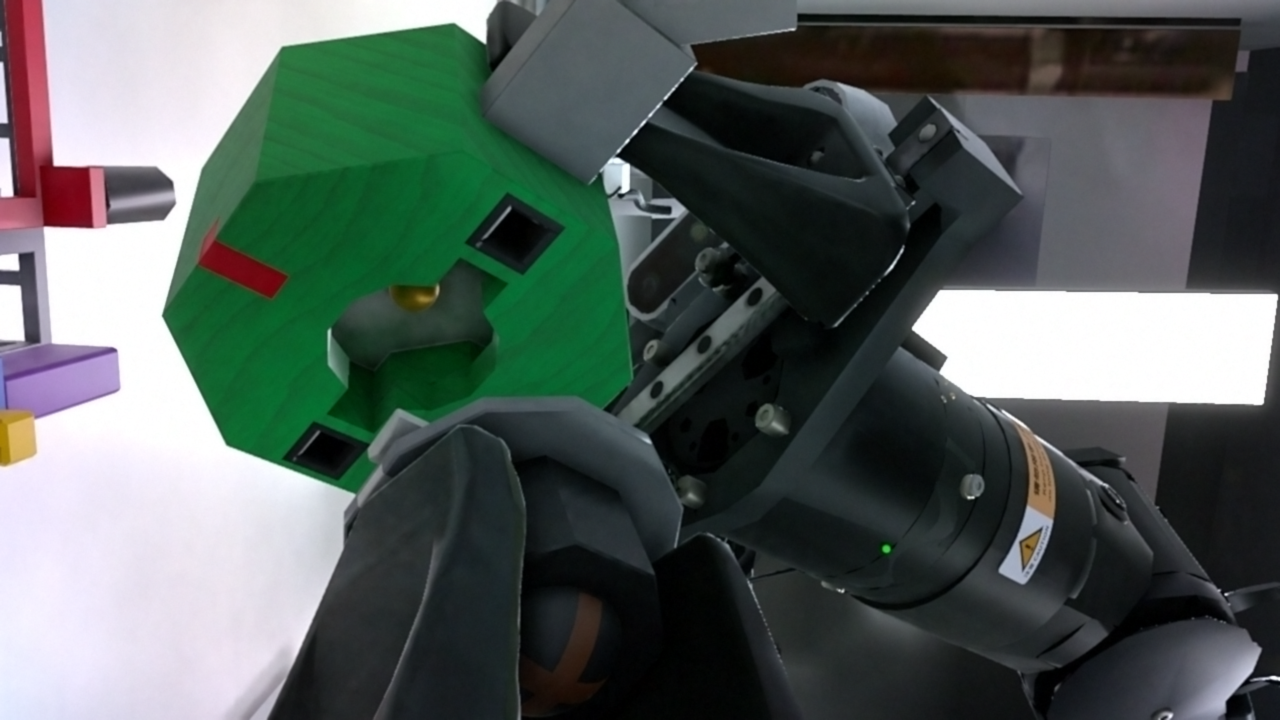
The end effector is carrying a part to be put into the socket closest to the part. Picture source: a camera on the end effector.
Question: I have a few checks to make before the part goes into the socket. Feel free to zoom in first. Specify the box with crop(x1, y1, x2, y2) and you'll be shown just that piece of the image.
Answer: crop(150, 10, 860, 720)
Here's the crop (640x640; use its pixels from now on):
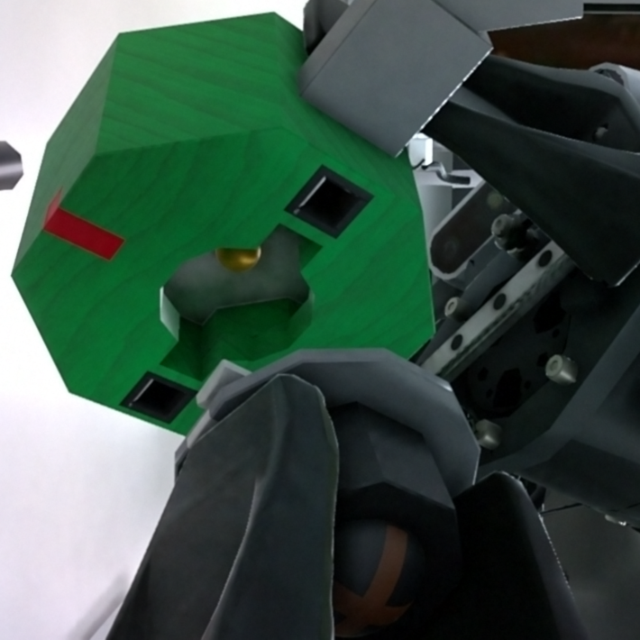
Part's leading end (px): [313, 422]
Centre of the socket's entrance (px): [239, 306]
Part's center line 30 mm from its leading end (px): [352, 563]
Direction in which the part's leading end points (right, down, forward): [-0.27, -0.47, 0.84]
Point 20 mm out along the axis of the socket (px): [239, 392]
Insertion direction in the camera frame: [-0.16, -0.67, 0.73]
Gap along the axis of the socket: 30.1 mm
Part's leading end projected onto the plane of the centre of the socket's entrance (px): [303, 289]
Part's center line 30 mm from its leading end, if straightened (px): [327, 605]
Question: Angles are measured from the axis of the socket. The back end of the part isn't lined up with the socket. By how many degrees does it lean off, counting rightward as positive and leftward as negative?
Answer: +6°
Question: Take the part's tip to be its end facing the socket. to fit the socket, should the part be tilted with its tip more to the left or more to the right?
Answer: right
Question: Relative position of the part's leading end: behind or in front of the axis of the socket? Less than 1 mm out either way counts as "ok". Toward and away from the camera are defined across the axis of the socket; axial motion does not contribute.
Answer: In front
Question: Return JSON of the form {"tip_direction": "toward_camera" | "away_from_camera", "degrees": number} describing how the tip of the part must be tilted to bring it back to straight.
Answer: {"tip_direction": "toward_camera", "degrees": 14}
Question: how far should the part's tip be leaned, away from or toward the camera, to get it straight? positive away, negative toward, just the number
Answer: -14°
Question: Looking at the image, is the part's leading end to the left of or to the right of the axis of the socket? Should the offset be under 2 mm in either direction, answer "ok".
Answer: Right
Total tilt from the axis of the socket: 15 degrees
